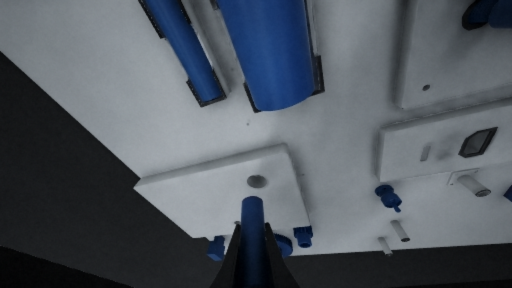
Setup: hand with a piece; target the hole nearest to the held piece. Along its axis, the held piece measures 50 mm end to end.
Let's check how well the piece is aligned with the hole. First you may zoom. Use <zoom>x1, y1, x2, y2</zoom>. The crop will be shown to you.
<zoom>180, 118, 350, 288</zoom>
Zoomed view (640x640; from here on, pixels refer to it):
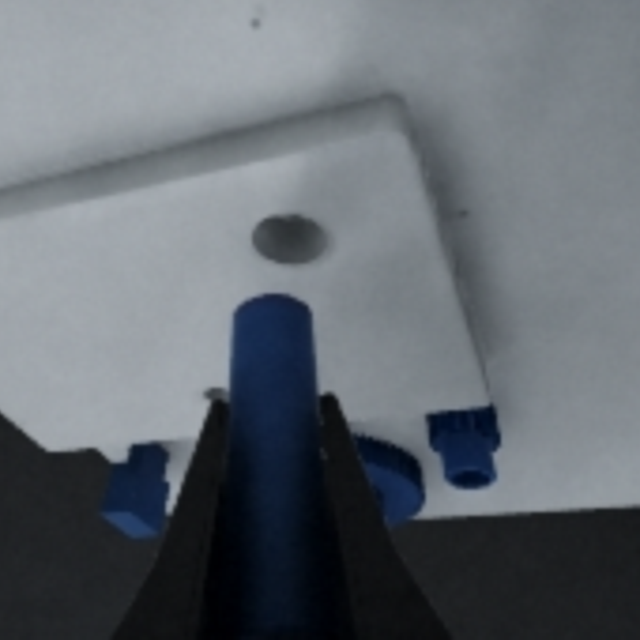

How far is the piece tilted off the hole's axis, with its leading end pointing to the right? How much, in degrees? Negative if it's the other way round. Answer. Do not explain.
-7

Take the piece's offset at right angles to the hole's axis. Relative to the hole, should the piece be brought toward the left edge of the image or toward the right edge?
It should be brought toward the right edge.

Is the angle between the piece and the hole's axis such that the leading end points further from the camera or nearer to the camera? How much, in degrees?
further, 2°
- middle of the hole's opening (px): x=289, y=240
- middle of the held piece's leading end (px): x=272, y=317
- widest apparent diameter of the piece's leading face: 81 px
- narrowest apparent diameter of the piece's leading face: 49 px
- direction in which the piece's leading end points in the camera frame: [-0.04, -0.57, 0.82]
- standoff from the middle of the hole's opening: 19.7 mm
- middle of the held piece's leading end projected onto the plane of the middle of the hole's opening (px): x=280, y=240
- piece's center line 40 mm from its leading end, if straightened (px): x=247, y=561
